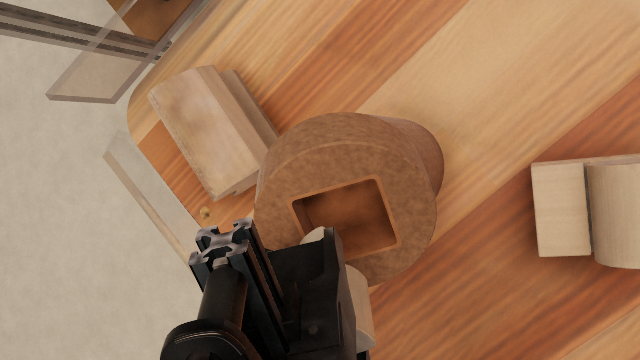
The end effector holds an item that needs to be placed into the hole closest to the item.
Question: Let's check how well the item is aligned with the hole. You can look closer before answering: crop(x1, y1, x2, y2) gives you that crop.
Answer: crop(150, 80, 430, 360)
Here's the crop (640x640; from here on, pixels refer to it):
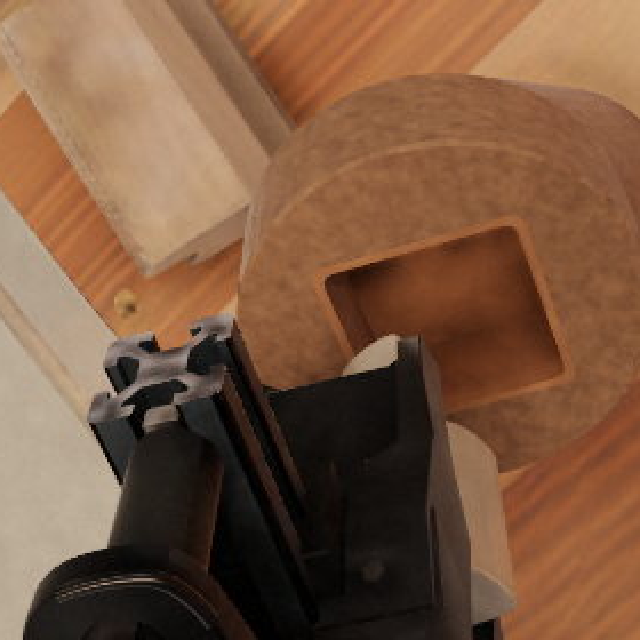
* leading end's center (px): (365, 438)
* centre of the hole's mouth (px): (447, 327)
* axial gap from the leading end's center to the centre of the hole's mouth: 12 mm
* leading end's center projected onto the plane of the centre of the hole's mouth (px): (363, 377)
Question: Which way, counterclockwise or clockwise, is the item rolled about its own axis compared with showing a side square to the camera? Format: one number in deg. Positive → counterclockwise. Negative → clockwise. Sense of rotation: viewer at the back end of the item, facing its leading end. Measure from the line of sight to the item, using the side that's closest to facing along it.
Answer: 32.9
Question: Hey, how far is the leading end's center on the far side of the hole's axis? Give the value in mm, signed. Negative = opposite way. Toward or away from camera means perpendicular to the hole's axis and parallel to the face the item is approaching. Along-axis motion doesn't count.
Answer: 7
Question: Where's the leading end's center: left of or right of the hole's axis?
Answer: left
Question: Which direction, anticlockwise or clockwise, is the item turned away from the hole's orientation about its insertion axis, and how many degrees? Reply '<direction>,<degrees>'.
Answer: anticlockwise,13.9
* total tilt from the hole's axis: 1.1 deg
